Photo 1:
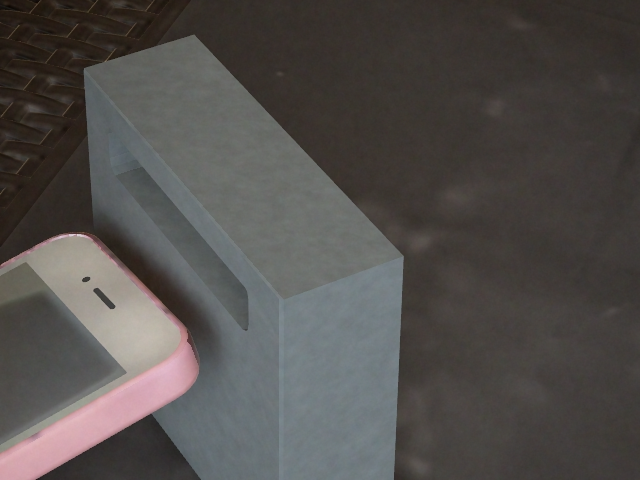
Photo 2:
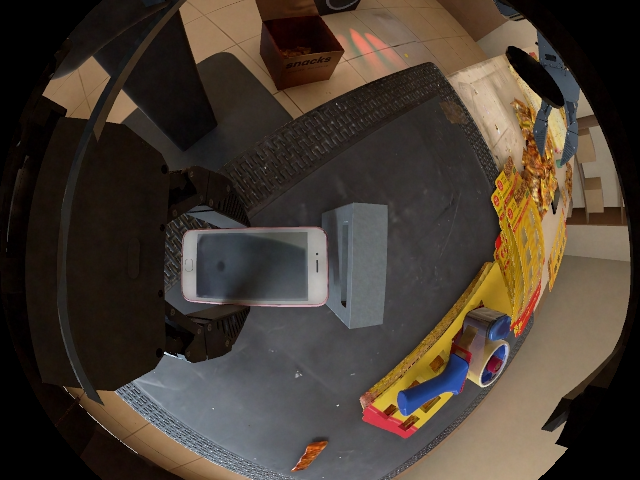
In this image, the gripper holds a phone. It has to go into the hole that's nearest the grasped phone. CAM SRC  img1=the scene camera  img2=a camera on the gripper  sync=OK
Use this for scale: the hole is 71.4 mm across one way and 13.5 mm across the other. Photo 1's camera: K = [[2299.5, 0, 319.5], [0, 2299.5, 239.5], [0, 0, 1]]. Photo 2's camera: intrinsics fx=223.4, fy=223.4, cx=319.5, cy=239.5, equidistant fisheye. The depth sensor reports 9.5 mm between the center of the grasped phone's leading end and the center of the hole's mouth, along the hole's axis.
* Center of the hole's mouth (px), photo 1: x=175, y=227
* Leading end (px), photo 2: x=328, y=266
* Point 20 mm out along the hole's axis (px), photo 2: x=321, y=265
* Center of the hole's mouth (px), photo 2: x=344, y=264
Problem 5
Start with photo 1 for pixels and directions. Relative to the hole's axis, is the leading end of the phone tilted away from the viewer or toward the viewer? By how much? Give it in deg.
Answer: 7° toward
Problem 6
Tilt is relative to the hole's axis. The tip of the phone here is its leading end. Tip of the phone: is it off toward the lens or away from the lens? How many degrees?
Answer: Toward the lens, 7°
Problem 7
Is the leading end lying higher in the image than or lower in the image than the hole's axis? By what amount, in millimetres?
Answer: 12.7 mm lower
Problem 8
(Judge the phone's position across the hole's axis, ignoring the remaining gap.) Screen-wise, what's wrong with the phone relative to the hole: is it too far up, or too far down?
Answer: It's too far down on the screen.
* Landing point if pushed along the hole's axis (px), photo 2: x=338, y=265
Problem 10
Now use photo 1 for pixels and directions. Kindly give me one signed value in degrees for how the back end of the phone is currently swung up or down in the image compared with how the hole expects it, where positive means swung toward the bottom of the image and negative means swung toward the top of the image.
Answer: +10°
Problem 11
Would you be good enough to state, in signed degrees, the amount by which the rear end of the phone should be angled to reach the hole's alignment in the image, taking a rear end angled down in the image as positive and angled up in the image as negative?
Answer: -10°
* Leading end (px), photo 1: x=147, y=294
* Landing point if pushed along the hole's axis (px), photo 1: x=183, y=281
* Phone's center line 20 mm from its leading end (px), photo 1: x=73, y=335
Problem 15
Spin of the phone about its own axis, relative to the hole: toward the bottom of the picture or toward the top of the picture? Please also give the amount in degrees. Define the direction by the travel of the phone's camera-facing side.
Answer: 10° up
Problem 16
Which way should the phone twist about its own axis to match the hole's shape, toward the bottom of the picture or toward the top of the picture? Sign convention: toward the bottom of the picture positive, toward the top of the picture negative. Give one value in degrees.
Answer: 10
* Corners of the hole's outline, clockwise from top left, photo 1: x=107, y=125, x=248, y=291, x=248, y=336, x=110, y=169
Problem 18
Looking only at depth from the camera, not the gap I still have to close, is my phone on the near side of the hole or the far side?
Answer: It's on the far side.
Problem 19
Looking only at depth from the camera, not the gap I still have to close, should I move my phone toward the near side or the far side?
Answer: Toward the near side.
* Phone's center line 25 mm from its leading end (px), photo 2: x=299, y=266
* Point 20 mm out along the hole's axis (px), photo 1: x=98, y=253
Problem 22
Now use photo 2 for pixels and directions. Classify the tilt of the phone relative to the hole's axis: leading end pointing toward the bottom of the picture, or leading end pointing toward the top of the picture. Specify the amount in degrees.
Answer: 0°
